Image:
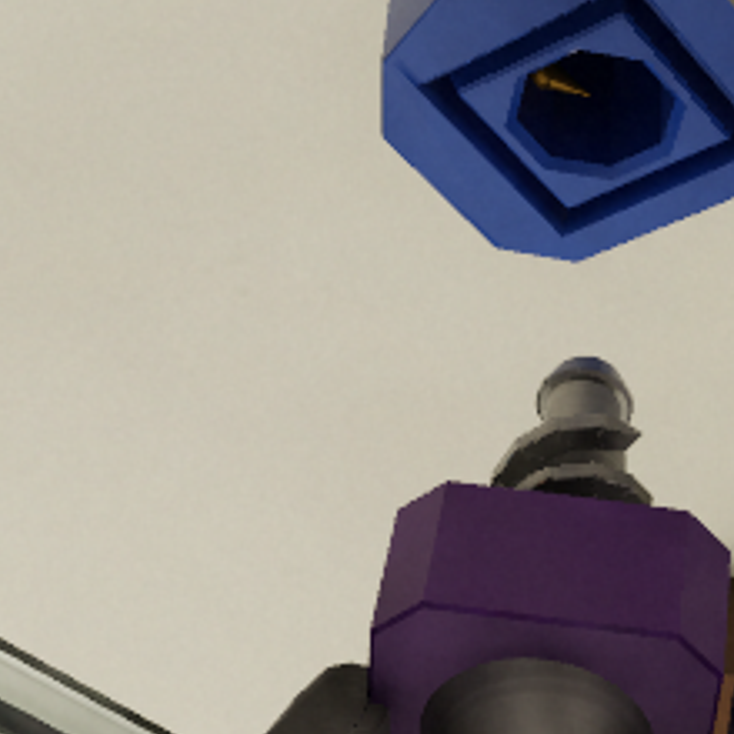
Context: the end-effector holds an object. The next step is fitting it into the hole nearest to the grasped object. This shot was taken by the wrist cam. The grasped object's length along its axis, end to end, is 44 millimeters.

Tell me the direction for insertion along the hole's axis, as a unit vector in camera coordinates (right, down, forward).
[0.02, -0.75, 0.66]
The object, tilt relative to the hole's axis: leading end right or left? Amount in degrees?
right, 4 degrees
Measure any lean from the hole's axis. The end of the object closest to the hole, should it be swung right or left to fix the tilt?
It should be swung left.
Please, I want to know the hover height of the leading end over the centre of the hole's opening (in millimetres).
24.5 mm
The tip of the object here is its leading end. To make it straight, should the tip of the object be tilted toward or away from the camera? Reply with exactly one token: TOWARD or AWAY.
TOWARD
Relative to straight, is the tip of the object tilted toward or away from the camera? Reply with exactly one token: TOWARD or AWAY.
AWAY
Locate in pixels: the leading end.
[587, 381]
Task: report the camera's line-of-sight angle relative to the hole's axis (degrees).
44 degrees
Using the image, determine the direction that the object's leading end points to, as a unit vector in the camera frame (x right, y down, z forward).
[0.08, -0.61, 0.79]
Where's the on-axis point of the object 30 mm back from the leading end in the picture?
[544, 689]
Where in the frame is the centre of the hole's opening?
[595, 116]
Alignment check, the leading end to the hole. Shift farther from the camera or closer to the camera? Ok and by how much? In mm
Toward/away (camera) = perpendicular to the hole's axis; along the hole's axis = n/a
closer, 3.1 mm
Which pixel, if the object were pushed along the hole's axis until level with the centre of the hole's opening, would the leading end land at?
[595, 143]
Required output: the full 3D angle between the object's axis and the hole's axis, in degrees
12 degrees
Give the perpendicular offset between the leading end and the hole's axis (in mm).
3.1 mm
